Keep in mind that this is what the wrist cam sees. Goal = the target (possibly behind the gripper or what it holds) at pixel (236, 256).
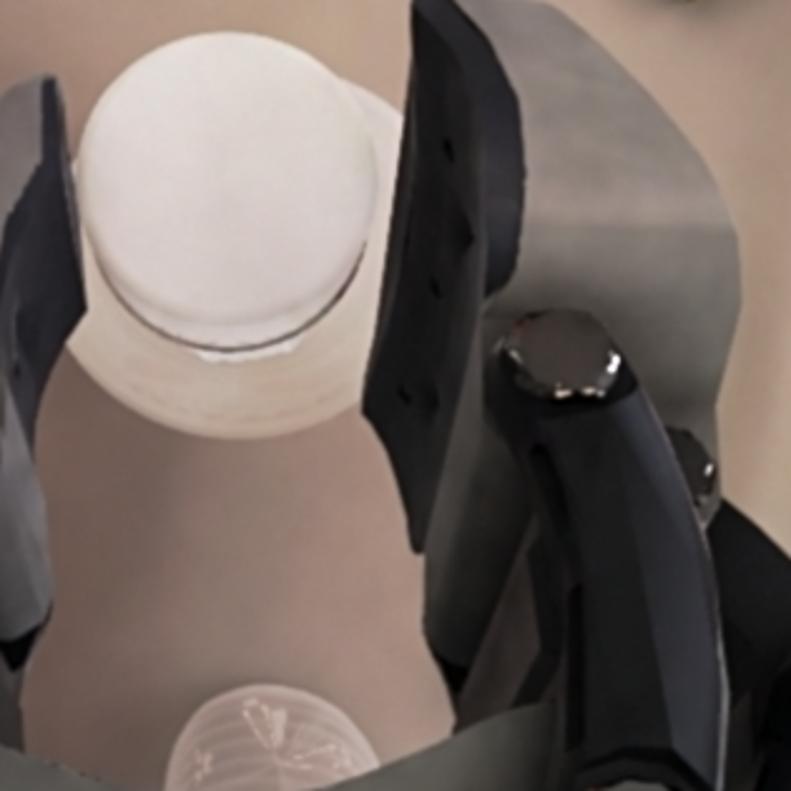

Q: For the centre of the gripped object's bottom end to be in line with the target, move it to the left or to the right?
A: right

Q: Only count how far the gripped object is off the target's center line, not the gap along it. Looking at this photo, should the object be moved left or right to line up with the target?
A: It should be moved right.
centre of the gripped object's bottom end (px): x=228, y=214
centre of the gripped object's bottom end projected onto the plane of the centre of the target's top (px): x=228, y=213
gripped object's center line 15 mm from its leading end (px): x=225, y=184
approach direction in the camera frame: [-0.04, 0.07, 1.00]

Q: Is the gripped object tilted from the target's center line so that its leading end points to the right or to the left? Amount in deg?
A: 1° right
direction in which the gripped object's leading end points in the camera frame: [-0.02, 0.30, 0.95]

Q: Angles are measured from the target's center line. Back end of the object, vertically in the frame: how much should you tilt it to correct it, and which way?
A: 13°, down

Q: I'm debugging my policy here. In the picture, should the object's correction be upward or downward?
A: Downward

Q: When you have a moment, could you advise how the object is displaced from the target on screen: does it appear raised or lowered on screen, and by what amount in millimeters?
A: Raised, 5.2 mm

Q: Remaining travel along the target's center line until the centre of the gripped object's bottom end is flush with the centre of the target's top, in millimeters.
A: Hard to tell when looking along the axis: about 0 to 14 mm. A look from the side would settle it.
